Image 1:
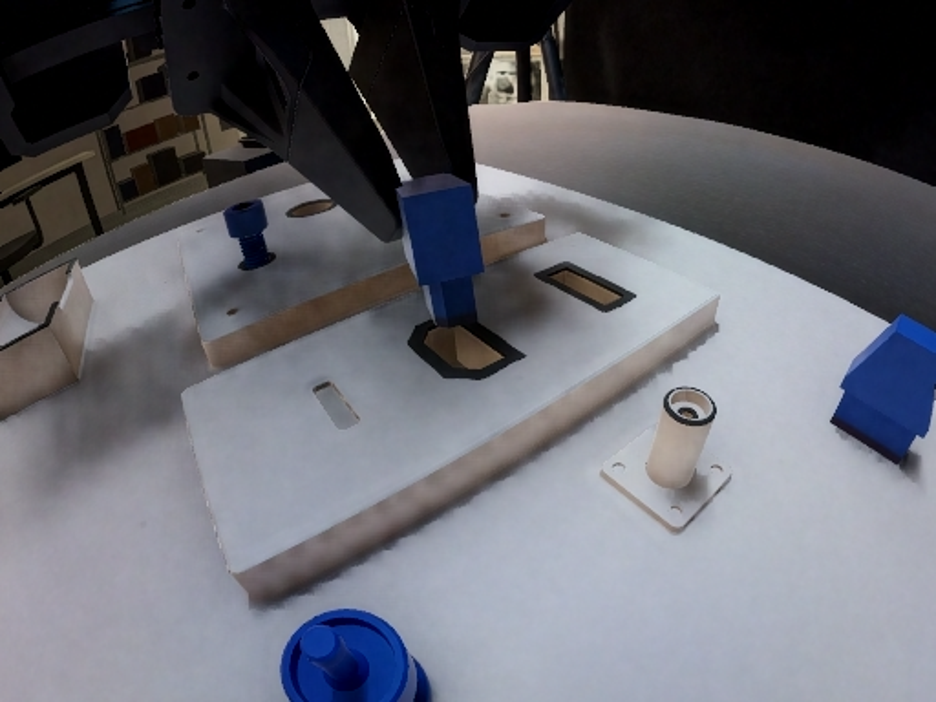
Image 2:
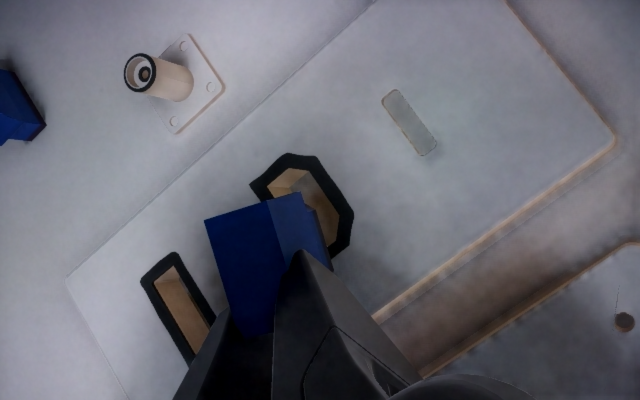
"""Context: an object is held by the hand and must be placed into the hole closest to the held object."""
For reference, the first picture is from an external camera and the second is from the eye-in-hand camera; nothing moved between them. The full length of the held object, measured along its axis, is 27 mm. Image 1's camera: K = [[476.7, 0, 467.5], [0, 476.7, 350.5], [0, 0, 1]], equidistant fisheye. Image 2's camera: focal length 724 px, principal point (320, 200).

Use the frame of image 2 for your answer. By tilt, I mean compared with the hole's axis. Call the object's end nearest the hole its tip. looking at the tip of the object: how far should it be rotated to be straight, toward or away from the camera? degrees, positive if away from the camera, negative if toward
-4°
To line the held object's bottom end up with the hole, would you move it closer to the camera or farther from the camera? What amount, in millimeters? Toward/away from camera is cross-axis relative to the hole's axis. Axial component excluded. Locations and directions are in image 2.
1.4 mm farther
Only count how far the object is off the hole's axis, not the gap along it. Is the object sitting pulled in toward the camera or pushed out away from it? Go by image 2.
Pulled in toward the camera, 1.4 mm.
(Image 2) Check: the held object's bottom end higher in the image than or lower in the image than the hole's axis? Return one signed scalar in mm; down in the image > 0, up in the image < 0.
7.6
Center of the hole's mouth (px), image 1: (458, 344)
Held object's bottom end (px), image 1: (449, 310)
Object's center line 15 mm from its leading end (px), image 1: (437, 241)
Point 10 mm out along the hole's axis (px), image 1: (454, 300)
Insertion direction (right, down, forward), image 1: [0.07, 0.81, 0.59]
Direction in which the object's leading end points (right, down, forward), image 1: [0.14, 0.86, 0.48]
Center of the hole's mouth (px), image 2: (305, 207)
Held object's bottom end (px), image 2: (306, 245)
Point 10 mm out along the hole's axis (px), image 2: (284, 207)
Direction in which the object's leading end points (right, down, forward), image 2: [0.32, -0.10, 0.94]
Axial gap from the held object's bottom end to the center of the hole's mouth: 3.5 mm
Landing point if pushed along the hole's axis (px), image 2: (313, 244)
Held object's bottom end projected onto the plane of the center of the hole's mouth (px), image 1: (450, 324)
